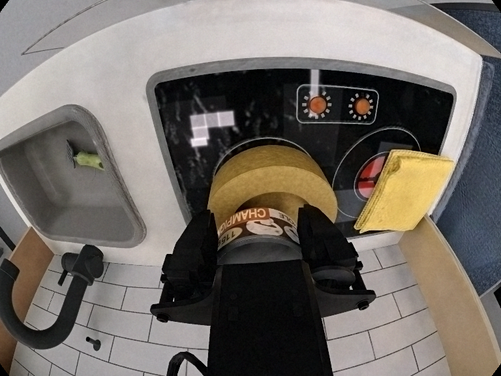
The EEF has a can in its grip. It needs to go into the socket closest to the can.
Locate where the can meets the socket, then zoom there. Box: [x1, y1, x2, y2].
[130, 130, 350, 350]
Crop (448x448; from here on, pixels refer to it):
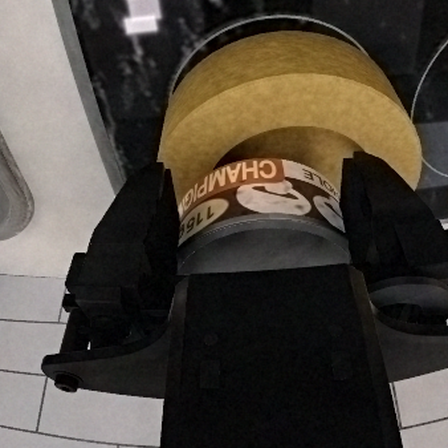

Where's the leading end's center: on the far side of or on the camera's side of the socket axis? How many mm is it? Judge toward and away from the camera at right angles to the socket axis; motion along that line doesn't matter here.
4.3 mm to the far side

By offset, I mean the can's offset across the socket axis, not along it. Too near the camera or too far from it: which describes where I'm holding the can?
Too far from it.

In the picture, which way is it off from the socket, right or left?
left

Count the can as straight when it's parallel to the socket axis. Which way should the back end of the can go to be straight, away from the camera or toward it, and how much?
Away from the camera, 7 degrees.
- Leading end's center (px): (261, 226)
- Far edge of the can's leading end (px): (269, 279)
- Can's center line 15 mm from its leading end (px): (263, 256)
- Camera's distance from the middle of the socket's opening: 16.6 cm
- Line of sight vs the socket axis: 47 degrees
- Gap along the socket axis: 11.5 mm
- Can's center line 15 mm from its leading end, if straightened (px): (263, 259)
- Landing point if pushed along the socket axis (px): (259, 204)
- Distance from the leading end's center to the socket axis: 13.7 mm
